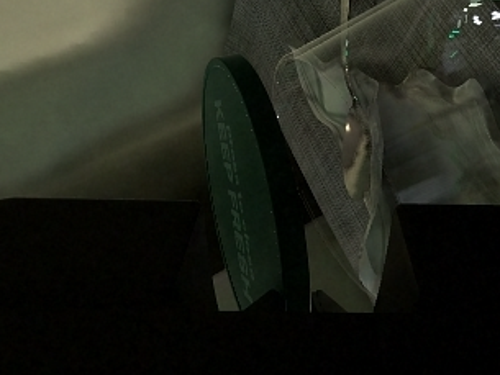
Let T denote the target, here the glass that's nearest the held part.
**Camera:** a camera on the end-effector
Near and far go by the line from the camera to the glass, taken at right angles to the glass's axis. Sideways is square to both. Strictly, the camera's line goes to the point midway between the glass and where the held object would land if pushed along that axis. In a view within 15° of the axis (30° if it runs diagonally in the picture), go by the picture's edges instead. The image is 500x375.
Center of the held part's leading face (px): (255, 192)
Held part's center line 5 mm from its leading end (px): (240, 196)
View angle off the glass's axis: 70 degrees
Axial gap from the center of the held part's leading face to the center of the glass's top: 13.6 mm
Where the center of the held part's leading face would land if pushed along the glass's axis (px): (292, 173)
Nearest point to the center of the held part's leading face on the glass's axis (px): (287, 198)
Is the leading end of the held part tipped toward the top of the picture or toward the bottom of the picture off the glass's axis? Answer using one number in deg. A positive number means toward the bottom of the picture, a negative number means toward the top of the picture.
11
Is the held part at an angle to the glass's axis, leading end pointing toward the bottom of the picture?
Yes
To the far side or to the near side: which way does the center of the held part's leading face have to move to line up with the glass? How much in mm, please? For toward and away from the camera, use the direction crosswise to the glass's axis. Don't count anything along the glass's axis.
31.0 mm to the near side
